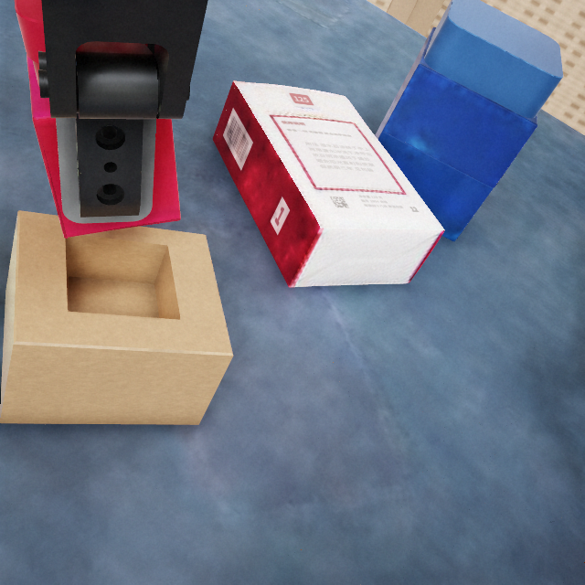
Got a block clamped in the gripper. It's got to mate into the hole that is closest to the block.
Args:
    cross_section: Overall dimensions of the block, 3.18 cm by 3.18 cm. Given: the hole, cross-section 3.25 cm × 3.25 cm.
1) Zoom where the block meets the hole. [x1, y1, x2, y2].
[0, 60, 300, 360]
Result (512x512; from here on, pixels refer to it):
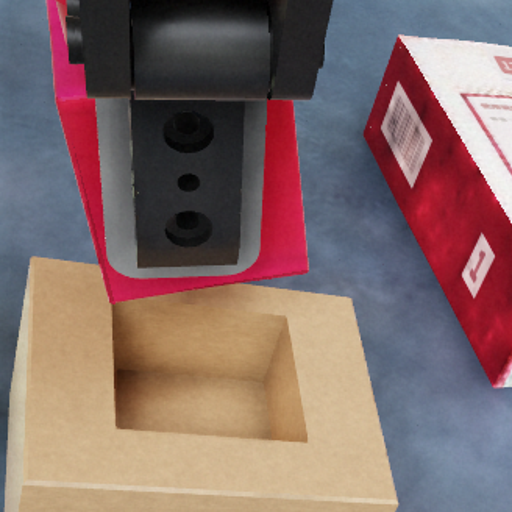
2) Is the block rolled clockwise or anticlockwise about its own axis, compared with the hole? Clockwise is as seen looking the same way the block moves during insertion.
anticlockwise
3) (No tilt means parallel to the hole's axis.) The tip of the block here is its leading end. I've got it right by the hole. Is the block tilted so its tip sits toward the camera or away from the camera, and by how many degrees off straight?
Tip away from the camera, 5°
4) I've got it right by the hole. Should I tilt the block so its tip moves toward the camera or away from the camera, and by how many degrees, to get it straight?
Tip toward the camera, 5°
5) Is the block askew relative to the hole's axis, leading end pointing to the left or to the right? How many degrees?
right, 19 degrees
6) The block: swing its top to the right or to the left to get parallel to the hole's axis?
right
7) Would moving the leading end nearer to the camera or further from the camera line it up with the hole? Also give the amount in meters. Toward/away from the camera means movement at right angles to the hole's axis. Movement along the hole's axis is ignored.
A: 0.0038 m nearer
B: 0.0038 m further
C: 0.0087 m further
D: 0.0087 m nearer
D
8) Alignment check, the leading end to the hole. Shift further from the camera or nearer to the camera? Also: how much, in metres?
nearer, 0.0087 m
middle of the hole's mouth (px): (208, 367)
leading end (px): (199, 227)
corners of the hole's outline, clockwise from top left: (111, 295), (286, 316), (308, 443), (115, 428)
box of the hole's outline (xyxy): [111, 295, 308, 443]
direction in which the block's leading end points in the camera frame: [-0.05, 0.67, 0.74]
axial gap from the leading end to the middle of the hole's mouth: 0.0226 m
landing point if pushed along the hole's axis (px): (173, 324)
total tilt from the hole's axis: 19 degrees
